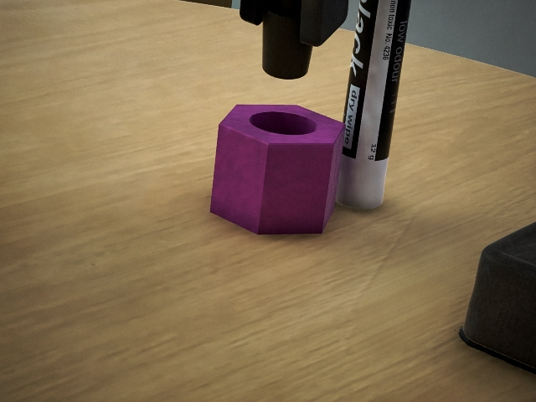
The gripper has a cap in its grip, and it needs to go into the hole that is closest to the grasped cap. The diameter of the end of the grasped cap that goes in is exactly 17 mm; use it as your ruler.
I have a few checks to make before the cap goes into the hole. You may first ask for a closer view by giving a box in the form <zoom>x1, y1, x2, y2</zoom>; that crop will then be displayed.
<zoom>130, 0, 340, 210</zoom>
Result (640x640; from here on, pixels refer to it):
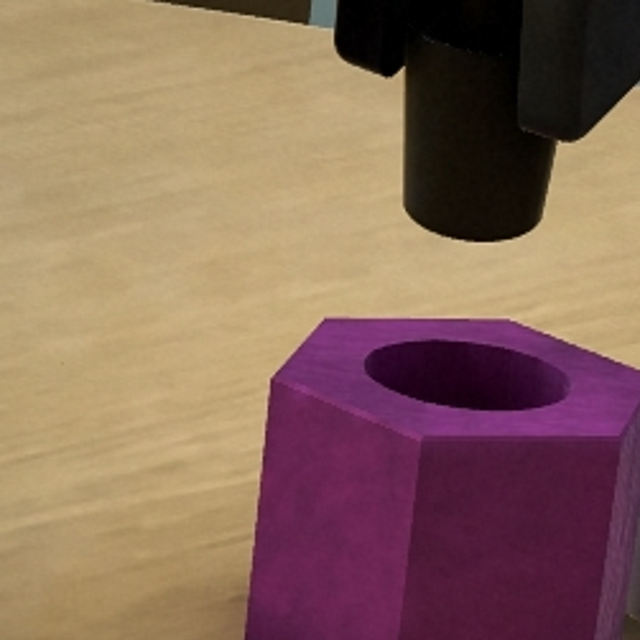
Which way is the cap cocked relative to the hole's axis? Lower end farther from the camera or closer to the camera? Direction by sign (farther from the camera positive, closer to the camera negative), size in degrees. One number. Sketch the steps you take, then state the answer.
If it were straight, the cap would be seen about 74° from end-on
It's seen about 62° from end-on
Its upper end leans 74 - 62 = 12° closer to the camera, so its lower end points farther from the camera
So: 12
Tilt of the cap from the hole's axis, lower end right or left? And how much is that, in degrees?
1 degree right
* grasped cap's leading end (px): (472, 209)
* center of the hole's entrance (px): (467, 374)
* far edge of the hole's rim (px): (471, 342)
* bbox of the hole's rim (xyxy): [363, 339, 571, 411]
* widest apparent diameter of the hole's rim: 208 px
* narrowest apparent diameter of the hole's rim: 66 px
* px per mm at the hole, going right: 9.2
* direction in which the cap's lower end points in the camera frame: [-0.09, 0.83, 0.56]
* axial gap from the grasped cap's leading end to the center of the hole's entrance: 18.7 mm
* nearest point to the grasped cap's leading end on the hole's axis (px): (487, 210)
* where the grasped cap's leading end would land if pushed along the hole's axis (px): (452, 373)
